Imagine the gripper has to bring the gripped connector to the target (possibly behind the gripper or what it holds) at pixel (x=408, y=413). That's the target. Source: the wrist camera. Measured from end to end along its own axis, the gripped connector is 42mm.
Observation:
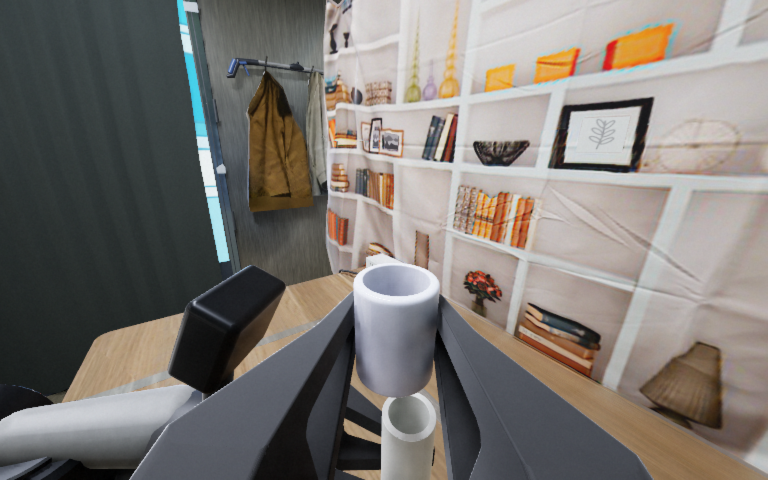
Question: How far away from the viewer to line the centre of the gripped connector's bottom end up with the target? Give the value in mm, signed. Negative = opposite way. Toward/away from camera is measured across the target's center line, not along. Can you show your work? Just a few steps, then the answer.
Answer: Lower end at [394, 365], target at [408, 413]
Gap along the axis ≈ 29.4 mm
Pushed straight on, it lands at [392, 415]
Its miss has a component of 4.4 px toward the viewer
Scale that way ≈ 1.96 px/mm
Offset = 4.4 / 1.96 = 2.2 mm
=> 2.2
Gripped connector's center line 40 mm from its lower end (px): [396, 283]
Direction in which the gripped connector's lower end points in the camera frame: [-0.01, 0.95, 0.31]
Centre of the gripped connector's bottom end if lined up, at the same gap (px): [411, 363]
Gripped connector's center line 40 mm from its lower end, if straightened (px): [396, 283]
